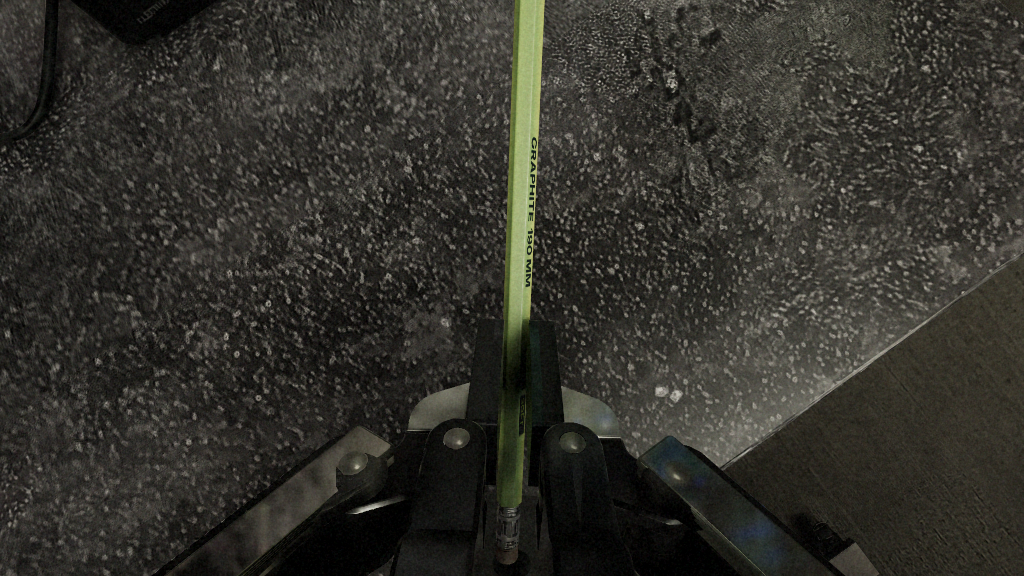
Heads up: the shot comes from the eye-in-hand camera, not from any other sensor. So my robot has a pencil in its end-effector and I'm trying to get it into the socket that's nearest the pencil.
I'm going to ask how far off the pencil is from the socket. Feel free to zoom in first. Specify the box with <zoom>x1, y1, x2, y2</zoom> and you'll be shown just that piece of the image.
<zoom>440, 436, 580, 576</zoom>
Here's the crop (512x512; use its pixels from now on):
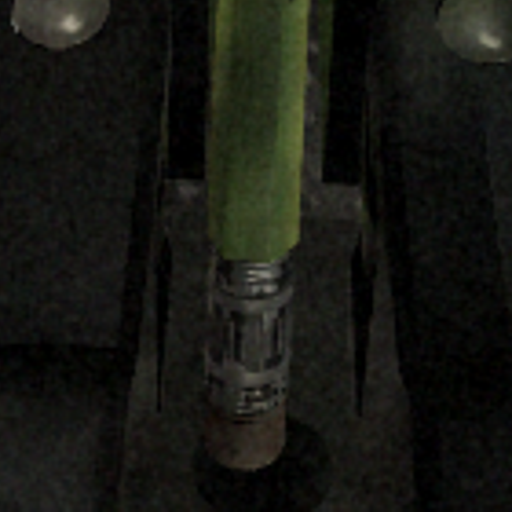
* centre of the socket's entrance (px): (262, 466)
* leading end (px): (243, 444)
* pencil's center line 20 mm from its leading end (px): (252, 230)
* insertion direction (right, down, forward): [-0.05, 0.97, 0.25]
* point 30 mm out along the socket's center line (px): (280, 160)
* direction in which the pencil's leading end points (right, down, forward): [-0.04, 0.98, 0.17]
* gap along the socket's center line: 2 mm
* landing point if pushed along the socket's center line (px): (242, 463)
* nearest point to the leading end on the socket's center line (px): (263, 447)
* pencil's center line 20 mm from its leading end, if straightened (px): (255, 243)

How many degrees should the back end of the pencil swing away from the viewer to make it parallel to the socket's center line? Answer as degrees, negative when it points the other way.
-5

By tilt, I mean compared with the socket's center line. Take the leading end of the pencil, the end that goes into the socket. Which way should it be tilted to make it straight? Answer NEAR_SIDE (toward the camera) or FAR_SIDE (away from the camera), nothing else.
FAR_SIDE

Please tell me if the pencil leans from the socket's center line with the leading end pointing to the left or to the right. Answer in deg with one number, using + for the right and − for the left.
+1

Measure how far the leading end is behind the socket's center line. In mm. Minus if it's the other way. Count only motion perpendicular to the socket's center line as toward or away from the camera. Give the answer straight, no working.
0

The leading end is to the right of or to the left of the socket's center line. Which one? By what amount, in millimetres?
2 mm left

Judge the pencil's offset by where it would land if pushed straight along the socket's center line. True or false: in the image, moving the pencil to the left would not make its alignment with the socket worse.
False
